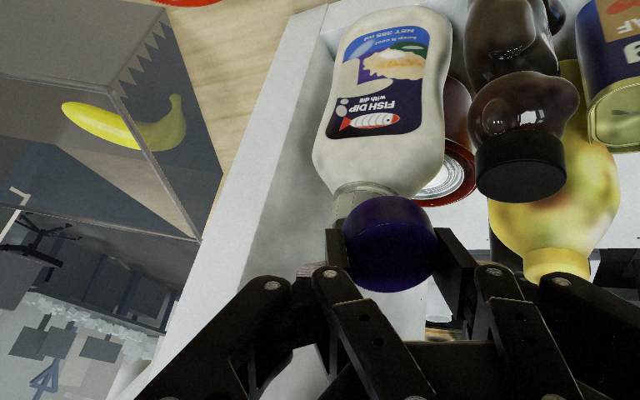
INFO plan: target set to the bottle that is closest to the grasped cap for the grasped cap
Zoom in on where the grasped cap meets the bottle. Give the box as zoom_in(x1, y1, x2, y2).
zoom_in(310, 80, 530, 300)
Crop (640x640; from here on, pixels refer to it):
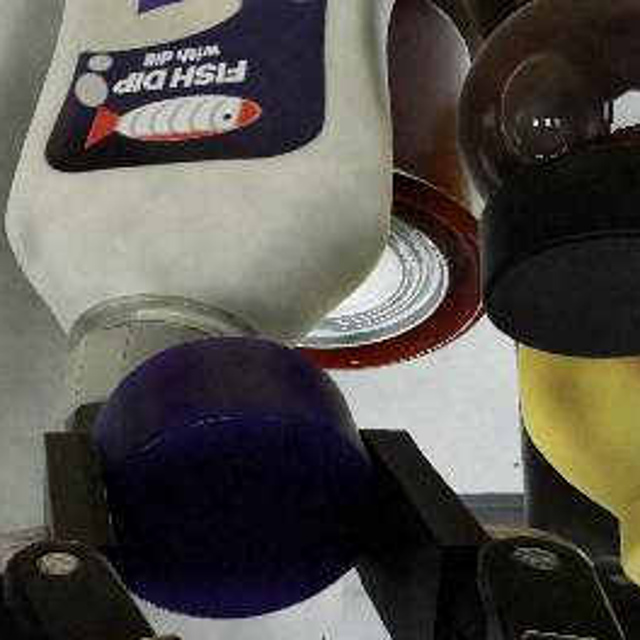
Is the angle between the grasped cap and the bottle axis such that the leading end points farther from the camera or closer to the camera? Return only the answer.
farther
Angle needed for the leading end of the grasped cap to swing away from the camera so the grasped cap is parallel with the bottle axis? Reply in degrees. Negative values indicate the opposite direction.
-24
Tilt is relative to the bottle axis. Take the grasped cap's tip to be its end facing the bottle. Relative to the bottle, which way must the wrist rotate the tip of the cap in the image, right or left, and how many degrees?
Right, 12 degrees
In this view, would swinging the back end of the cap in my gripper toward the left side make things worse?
No
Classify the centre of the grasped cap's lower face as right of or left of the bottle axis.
right
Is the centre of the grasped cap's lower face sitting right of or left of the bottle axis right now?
right
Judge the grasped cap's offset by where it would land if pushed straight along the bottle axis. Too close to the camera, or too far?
Too close.
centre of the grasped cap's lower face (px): [217, 444]
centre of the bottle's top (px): [154, 443]
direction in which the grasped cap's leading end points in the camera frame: [-0.02, -0.58, 0.81]
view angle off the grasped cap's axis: 42 degrees
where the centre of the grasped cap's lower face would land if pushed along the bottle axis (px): [225, 379]
